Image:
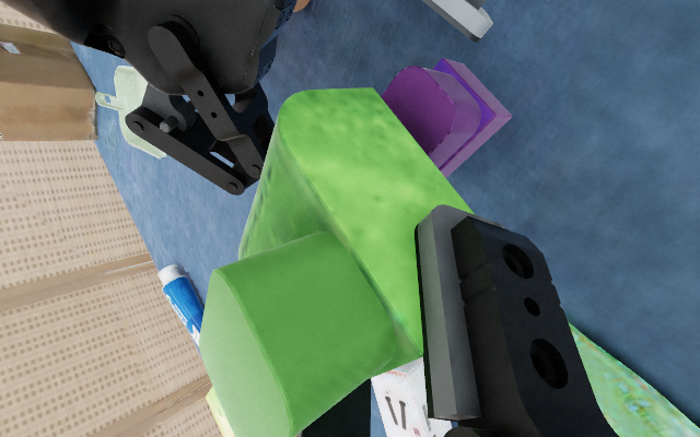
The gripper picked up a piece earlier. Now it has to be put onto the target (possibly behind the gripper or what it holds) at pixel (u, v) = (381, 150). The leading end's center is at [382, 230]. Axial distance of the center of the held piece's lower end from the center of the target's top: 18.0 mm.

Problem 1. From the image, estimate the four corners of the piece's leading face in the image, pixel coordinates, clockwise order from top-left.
[372, 86], [523, 270], [389, 341], [307, 209]
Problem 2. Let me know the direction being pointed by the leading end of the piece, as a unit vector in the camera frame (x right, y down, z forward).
[0.75, -0.27, 0.60]
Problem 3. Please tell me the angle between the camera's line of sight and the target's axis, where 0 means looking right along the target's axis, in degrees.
36.8
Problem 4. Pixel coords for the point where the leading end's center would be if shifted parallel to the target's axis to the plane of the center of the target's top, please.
[410, 219]
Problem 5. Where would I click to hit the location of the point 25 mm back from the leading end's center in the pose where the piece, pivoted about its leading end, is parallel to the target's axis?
[328, 251]
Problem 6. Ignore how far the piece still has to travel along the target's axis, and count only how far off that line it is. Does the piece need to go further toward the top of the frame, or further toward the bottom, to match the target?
Further toward the top
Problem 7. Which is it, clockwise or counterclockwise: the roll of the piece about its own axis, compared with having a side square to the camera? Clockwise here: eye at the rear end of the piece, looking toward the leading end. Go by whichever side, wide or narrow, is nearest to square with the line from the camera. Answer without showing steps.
Counterclockwise
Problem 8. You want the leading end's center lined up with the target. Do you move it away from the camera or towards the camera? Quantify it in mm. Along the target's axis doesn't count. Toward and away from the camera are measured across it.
6.2 mm away
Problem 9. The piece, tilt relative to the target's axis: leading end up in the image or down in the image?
Up
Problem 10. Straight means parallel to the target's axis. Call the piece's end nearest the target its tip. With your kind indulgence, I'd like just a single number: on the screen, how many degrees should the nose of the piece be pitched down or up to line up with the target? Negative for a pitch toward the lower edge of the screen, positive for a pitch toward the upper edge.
-3.2°
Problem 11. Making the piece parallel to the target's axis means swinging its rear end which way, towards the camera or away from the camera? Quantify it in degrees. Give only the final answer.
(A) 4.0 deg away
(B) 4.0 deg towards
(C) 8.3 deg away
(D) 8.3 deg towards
D
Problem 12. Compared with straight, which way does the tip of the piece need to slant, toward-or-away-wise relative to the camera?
Away from the camera
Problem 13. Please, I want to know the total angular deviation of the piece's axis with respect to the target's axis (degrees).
8.9
